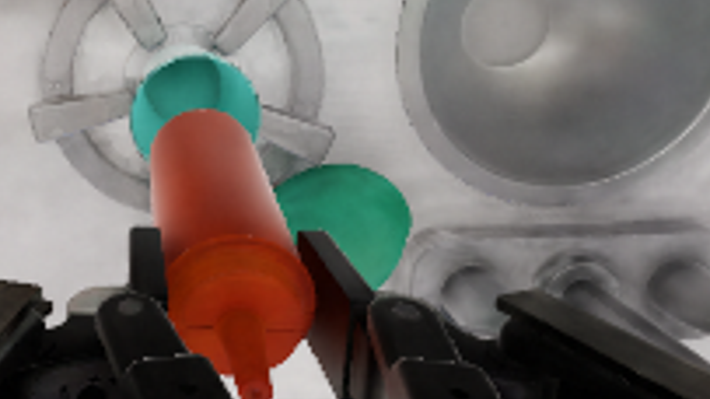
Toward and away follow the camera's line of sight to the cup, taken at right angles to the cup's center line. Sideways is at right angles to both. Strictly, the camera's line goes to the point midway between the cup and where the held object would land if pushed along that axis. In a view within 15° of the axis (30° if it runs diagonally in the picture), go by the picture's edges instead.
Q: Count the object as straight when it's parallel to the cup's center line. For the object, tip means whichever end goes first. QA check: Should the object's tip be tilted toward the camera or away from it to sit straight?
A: The tip should be tilted 5° away from the camera.
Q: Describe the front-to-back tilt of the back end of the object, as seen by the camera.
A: Leaning away from the camera
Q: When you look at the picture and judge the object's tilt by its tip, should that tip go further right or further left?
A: The tip should go further left.
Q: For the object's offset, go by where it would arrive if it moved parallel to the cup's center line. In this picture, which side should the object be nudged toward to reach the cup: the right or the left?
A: It should be nudged toward the right.
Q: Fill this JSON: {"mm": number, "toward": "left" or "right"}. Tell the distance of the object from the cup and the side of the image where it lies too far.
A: {"mm": 2, "toward": "left"}
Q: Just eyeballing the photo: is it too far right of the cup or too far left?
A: It's too far left.
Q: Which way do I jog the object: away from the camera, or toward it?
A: toward
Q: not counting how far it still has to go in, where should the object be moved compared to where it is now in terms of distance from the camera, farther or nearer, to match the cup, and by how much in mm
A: nearer, 6 mm
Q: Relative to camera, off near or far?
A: Far
